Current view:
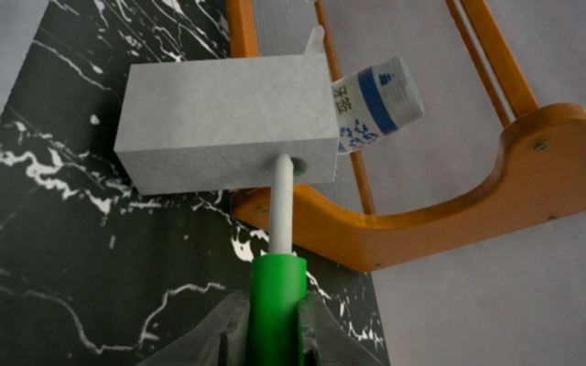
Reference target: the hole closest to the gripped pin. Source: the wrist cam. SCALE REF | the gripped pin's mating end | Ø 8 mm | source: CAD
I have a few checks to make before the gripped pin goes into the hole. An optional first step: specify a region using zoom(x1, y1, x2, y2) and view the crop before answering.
zoom(210, 120, 340, 250)
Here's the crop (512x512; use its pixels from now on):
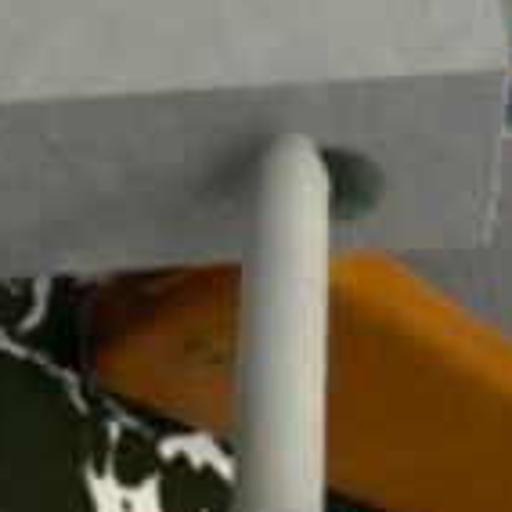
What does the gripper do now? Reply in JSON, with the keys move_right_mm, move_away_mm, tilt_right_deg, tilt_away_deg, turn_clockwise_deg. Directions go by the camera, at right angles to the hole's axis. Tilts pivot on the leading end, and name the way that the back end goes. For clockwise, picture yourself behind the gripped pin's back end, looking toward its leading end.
{"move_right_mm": 2.4, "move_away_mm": 8.5, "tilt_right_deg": 5, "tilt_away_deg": -5, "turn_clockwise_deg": 0}
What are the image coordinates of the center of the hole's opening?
(316, 187)
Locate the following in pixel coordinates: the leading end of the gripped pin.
(288, 143)
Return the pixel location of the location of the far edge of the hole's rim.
(319, 223)
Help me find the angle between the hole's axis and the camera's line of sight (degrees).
54.2
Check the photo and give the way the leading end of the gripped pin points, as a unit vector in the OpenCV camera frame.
[0.02, -0.88, 0.48]
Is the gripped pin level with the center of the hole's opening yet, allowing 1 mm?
Yes
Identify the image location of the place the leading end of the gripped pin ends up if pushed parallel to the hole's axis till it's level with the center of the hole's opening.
(288, 138)
